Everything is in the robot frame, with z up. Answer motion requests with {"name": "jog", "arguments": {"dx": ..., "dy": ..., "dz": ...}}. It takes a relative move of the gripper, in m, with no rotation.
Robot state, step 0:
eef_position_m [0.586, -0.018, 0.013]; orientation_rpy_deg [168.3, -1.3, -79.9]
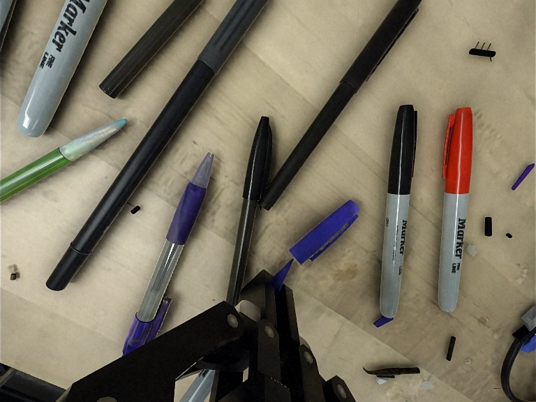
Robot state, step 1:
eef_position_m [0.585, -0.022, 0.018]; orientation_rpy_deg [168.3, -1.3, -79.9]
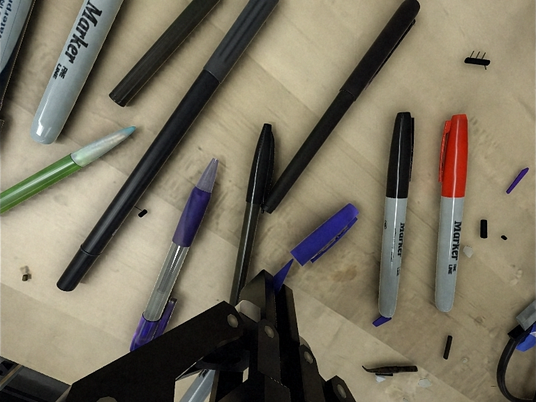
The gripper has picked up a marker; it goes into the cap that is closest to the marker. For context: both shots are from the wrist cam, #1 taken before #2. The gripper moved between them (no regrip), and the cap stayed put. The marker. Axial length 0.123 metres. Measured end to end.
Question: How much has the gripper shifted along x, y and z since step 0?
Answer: [-0.001, -0.004, 0.005]
